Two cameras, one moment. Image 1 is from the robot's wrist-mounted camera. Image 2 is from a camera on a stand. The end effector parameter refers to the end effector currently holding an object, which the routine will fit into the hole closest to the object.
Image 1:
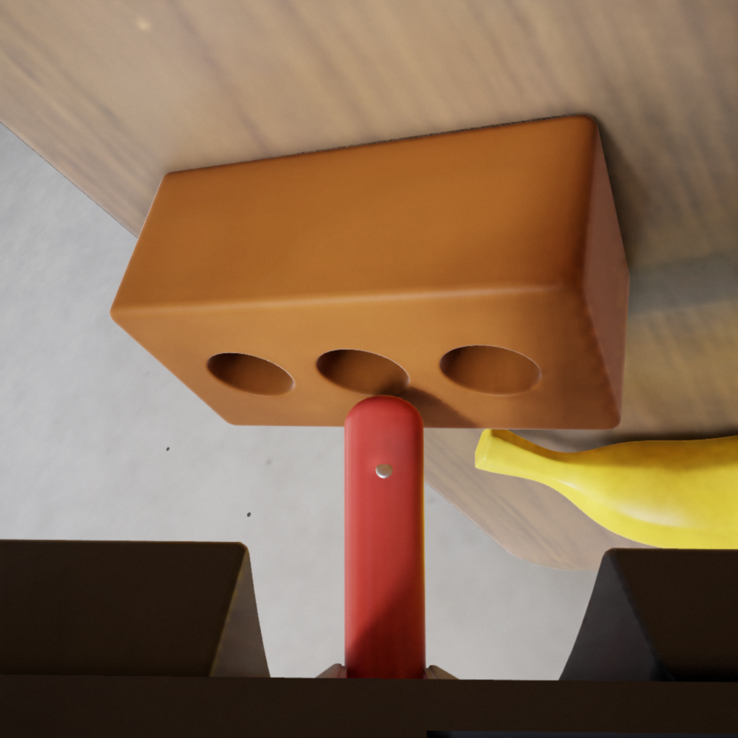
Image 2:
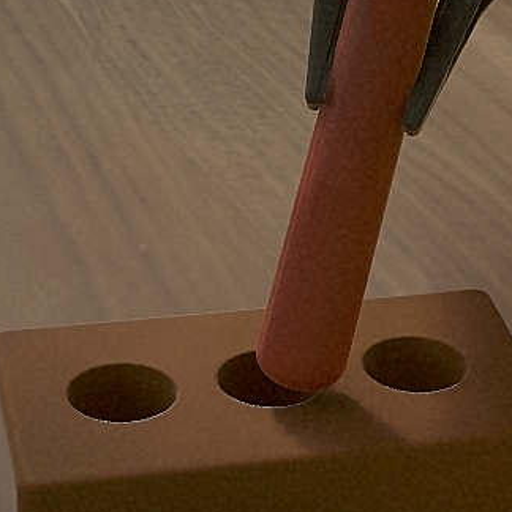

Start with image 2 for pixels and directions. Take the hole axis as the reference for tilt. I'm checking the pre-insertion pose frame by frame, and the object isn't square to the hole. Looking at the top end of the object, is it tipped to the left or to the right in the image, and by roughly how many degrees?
To the right, about 10°
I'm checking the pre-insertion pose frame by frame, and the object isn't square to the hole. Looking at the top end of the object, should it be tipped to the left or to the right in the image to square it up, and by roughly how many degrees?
To the left, about 10°
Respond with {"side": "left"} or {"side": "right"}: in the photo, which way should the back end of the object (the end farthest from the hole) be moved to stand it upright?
{"side": "left"}
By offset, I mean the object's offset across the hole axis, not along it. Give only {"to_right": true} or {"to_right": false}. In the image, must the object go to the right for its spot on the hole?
{"to_right": false}
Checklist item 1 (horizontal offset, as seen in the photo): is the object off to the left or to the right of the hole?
Right
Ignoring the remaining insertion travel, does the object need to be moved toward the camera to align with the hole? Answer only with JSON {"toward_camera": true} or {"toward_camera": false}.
{"toward_camera": false}
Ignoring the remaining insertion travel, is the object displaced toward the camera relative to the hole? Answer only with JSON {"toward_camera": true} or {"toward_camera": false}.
{"toward_camera": true}
